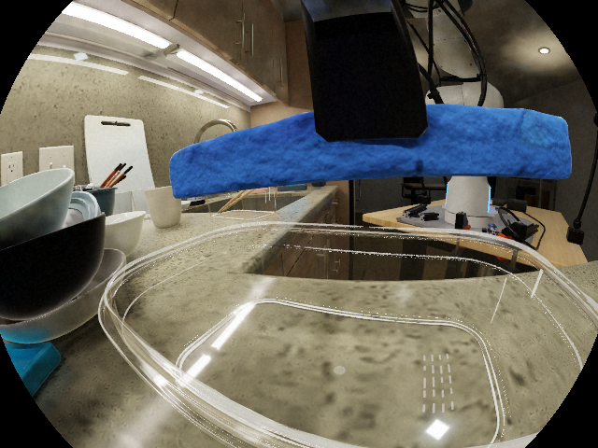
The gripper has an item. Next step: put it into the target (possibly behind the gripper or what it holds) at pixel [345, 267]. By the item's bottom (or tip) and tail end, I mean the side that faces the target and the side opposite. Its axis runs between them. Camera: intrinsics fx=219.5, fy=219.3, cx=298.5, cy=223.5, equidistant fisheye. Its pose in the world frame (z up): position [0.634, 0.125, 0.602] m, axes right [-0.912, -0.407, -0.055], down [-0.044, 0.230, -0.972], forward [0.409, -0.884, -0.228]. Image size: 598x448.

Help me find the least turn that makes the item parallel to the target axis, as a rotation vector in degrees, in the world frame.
[0, -3, 0]
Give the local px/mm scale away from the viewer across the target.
1.2
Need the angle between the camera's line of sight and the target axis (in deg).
65°
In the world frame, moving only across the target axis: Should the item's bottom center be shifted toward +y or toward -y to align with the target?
+y
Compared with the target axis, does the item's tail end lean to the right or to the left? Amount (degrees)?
left, 3°
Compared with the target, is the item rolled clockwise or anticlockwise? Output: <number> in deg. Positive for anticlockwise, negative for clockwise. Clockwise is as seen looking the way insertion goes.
3
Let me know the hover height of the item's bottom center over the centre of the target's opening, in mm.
31.5 mm
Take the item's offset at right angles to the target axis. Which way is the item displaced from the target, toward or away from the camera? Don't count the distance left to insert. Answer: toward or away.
away
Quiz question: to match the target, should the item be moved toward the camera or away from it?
Toward it
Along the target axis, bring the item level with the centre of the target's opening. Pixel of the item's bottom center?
(367, 261)
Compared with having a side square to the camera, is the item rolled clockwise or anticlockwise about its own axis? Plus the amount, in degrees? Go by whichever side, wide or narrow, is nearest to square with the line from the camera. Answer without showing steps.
clockwise, 3°
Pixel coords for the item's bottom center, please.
(369, 176)
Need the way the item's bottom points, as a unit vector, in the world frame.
[-0.06, 0.00, -1.00]
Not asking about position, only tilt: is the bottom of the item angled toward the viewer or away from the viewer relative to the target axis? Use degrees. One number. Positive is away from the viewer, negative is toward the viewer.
-1
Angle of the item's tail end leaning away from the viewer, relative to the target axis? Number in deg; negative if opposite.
1
